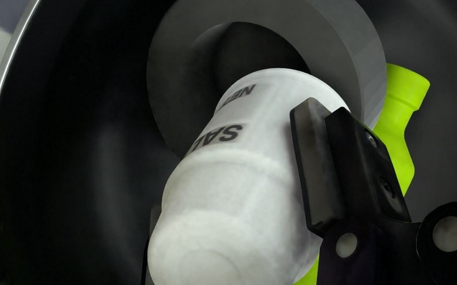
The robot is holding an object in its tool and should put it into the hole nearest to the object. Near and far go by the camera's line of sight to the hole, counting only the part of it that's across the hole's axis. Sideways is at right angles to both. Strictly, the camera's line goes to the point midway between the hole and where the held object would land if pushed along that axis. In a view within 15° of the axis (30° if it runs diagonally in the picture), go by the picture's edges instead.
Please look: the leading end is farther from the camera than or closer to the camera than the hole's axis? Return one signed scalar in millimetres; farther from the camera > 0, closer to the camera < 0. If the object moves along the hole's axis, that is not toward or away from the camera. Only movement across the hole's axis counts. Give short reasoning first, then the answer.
Leading end at (282, 137), hole at (243, 97)
Gap along the axis ≈ 7.5 mm
Pushed straight in, it lands at (291, 129)
Its miss has a component of 17.3 px closer to the camera
Scale that way ≈ 2.64 px/mm
Offset = 17.3 / 2.64 = 6.6 mm
=> -6.6
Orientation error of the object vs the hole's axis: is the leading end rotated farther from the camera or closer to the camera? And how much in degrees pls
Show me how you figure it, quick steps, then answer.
Leading end at (282, 137)
50 mm back along its center line: (237, 224)
If it were straight, that would be at (203, 211)
The difference has a component of 16.8 px closer to the camera
At about 3.25 px/mm, that's 16.8 / 3.25 = 5.2 mm
Its tail end leans asin(5.2 / 50) = 6° that way, so its leading end points farther from the camera
=> Farther, 6°
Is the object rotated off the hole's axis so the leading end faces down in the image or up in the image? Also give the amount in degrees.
Up, 8°
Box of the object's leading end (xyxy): [214, 67, 358, 201]
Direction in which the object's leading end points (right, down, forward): [0.33, -0.34, 0.88]
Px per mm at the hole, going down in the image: 3.0
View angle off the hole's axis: 32°
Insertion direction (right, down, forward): [0.49, -0.29, 0.83]
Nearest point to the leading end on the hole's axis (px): (233, 104)
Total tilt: 10°
